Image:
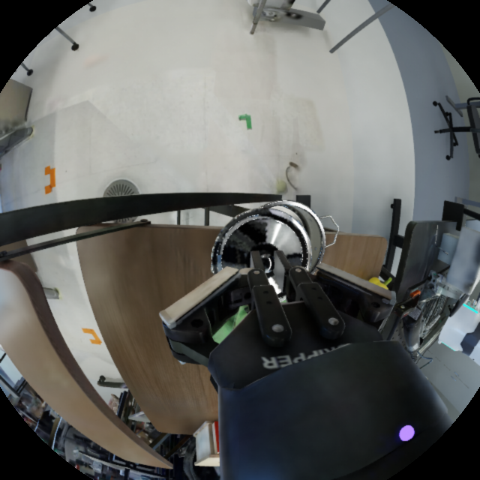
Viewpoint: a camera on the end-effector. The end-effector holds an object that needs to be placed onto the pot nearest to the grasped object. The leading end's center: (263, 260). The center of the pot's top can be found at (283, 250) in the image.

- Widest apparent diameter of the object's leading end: 87 px
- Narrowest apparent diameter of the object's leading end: 81 px
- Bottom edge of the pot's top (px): (279, 293)
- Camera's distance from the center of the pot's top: 19.4 cm
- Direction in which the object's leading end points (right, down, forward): [-0.09, -0.18, 0.98]
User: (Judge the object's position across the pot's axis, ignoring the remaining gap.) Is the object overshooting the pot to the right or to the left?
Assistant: left
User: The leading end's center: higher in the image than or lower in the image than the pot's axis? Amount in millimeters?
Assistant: 6.9 mm lower
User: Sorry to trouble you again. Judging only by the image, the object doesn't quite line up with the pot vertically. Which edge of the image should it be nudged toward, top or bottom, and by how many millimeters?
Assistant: Top, 6.9 mm
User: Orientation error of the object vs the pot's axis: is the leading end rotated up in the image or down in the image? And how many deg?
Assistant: 5.6° down
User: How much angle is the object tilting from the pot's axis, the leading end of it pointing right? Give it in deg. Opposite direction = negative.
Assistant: 3.0
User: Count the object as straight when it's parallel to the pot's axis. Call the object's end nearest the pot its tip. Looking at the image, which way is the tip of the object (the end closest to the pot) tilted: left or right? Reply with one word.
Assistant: right
